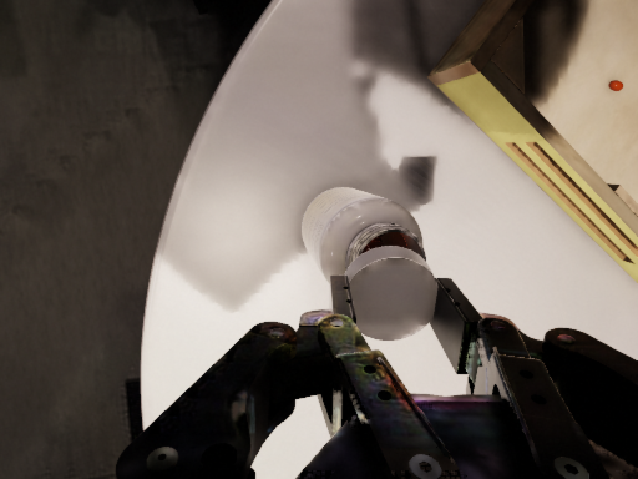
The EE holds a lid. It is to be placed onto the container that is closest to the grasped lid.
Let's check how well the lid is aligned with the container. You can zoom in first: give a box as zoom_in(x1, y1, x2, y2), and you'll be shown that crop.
zoom_in(290, 180, 450, 340)
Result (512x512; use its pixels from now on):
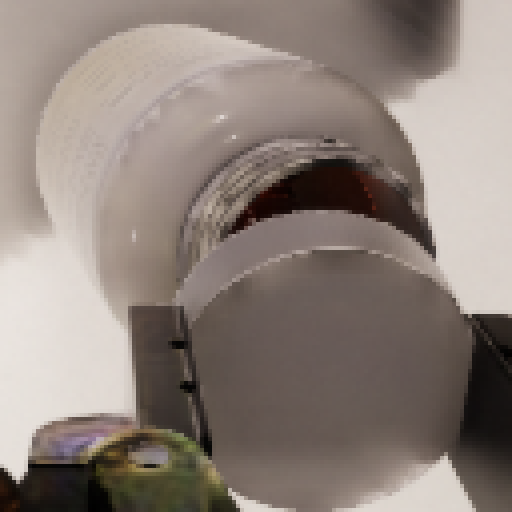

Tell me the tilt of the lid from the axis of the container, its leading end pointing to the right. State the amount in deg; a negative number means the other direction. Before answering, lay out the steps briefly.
Leading end at (310, 344)
10 mm back along its center line: (323, 382)
If it were straight, that would be at (338, 370)
The difference has a component of 13.5 px to the left
At about 7.41 px/mm, that's 13.5 / 7.41 = 1.8 mm
Its rear end leans asin(1.8 / 10) = 10° that way, so its leading end points to the right
=> 10

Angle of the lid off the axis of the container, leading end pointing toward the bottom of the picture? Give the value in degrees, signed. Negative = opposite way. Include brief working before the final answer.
Leading end at (310, 344)
10 mm back along its center line: (323, 382)
If it were straight, that would be at (338, 370)
The difference has a component of 12.5 px toward the bottom of the picture
At about 7.32 px/mm, that's 12.5 / 7.32 = 1.7 mm
Its rear end leans asin(1.7 / 10) = 10° that way, so its leading end points toward the top of the picture
=> -10

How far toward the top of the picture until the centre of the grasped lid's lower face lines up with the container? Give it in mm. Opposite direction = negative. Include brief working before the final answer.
Leading end at (310, 344), container at (323, 276)
Gap along the axis ≈ 10.3 mm
Pushed straight on, it lands at (284, 320)
Its miss has a component of 41.1 px toward the bottom of the picture
Scale that way ≈ 6.64 px/mm
Offset = 41.1 / 6.64 = 6.2 mm
=> 6.2

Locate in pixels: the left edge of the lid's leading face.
(163, 340)

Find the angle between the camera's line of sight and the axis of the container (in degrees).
27

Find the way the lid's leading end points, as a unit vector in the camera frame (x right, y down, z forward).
[-0.01, -0.39, 0.92]
